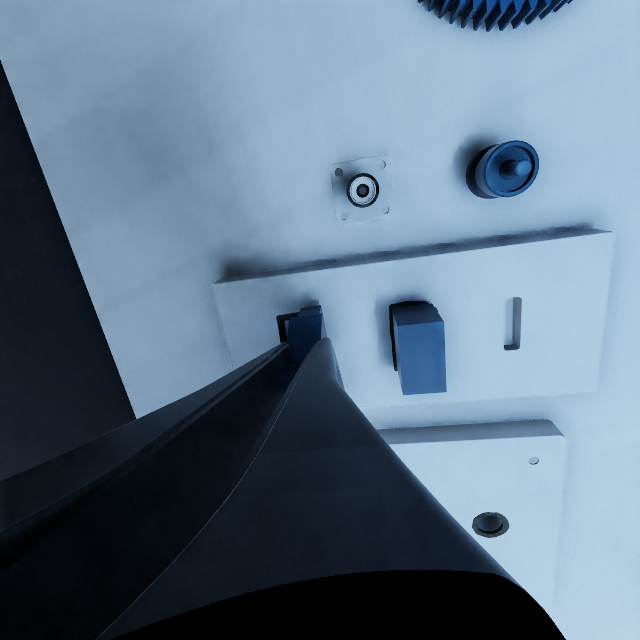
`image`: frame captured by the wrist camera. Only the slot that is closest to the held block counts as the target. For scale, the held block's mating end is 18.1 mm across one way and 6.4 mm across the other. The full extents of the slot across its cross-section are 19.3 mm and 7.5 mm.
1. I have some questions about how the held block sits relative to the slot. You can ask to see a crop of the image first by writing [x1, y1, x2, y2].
[210, 230, 390, 410]
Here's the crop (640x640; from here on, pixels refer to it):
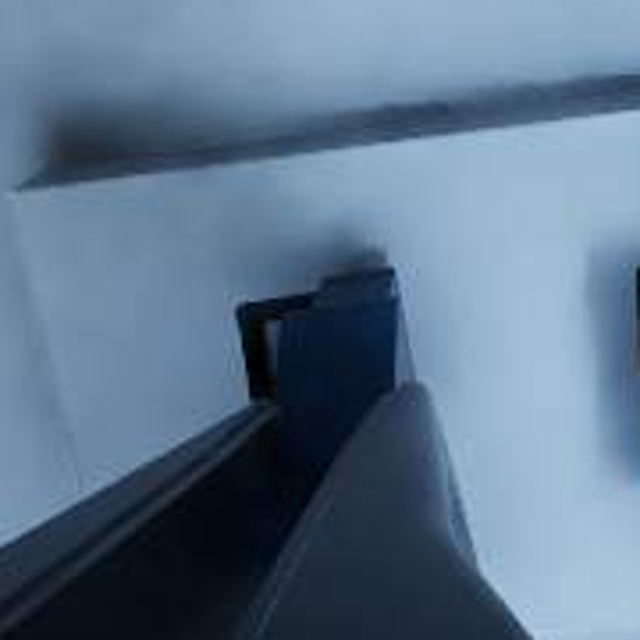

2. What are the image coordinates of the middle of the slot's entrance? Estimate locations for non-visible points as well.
(318, 414)

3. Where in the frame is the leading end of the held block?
(377, 367)

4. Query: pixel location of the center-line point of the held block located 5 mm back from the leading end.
(372, 393)

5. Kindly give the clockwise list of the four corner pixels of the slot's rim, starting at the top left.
(260, 322), (341, 313), (373, 503), (297, 510)

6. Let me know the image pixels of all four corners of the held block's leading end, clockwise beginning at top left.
(322, 277), (395, 267), (430, 451), (362, 459)

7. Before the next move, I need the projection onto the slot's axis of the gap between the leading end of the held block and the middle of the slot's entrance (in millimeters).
3.4

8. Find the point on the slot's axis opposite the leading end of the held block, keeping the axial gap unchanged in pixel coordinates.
(312, 430)

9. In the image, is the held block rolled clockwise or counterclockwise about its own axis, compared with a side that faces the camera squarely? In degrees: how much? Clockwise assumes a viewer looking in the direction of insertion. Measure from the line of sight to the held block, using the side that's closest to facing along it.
22° counterclockwise

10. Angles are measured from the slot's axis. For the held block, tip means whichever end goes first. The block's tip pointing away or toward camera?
toward

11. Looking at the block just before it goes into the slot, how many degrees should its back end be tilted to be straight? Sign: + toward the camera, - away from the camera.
+4°

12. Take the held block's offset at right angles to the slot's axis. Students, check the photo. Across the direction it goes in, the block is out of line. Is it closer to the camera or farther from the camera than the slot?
Closer

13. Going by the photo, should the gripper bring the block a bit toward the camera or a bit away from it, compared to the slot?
A bit away from the camera, 8.0 mm.

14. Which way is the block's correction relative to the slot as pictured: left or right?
Left
